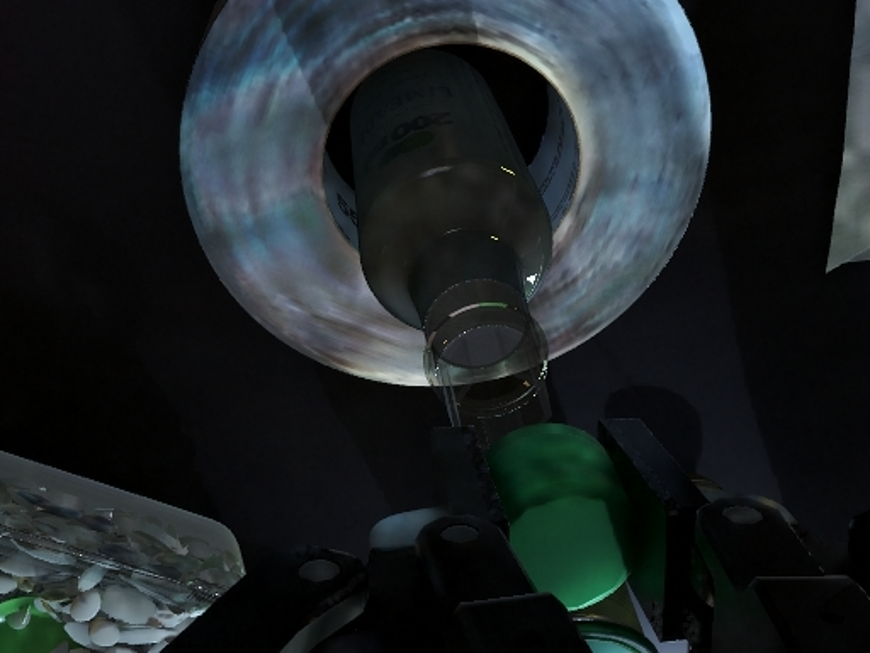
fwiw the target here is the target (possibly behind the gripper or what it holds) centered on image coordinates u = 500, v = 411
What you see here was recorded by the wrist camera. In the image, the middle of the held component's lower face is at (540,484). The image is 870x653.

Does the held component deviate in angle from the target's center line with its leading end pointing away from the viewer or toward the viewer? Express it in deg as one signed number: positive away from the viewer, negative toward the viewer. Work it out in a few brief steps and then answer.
Leading end at (540,484)
10 mm back along its center line: (553,520)
If it were straight, that would be at (552,524)
The difference has a component of 4.1 px toward the viewer
At about 4.4 px/mm, that's 4.1 / 4.4 = 0.9 mm
Its back end leans asin(0.9 / 10) = 5° that way, so its leading end points away from the viewer
Final answer: +5
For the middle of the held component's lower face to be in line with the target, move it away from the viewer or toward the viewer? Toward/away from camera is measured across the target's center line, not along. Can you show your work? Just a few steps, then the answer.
Leading end at (540,484), target at (500,411)
Gap along the axis ≈ 20.3 mm
Pushed straight on, it lands at (520,412)
Its miss has a component of 6.1 px away from the viewer
Scale that way ≈ 4.14 px/mm
Offset = 6.1 / 4.14 = 1.5 mm
Final answer: toward
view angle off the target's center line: 38 degrees
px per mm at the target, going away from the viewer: 4.2
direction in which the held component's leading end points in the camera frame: [-0.11, -0.45, 0.89]
